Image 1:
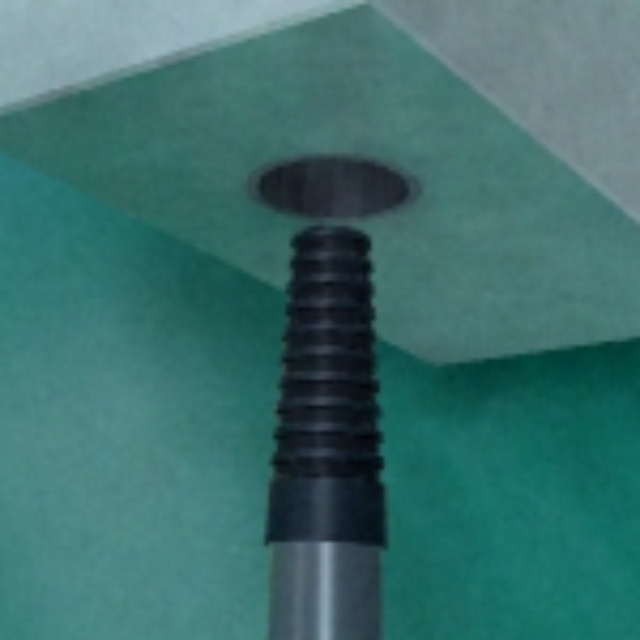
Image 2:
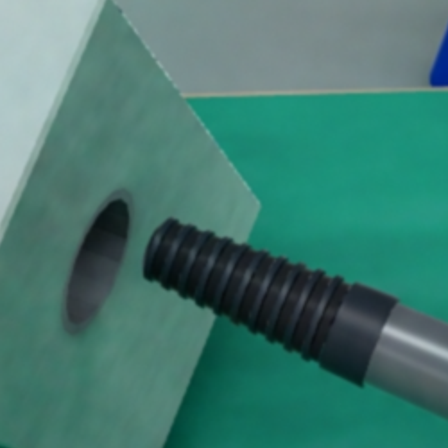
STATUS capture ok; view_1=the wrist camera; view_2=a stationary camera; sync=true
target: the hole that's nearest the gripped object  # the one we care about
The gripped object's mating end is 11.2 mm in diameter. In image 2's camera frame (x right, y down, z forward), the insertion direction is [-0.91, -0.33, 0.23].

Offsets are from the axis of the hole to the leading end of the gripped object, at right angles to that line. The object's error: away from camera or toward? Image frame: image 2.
Toward the camera.
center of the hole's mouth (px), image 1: (333, 189)
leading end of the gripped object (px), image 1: (331, 232)
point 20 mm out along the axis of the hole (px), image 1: (329, 366)
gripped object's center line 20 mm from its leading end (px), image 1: (328, 427)
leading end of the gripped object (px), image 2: (152, 245)
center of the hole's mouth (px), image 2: (98, 261)
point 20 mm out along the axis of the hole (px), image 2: (239, 315)
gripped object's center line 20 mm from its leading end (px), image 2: (298, 308)
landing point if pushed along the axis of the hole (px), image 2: (98, 225)
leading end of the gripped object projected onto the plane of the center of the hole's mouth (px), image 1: (333, 165)
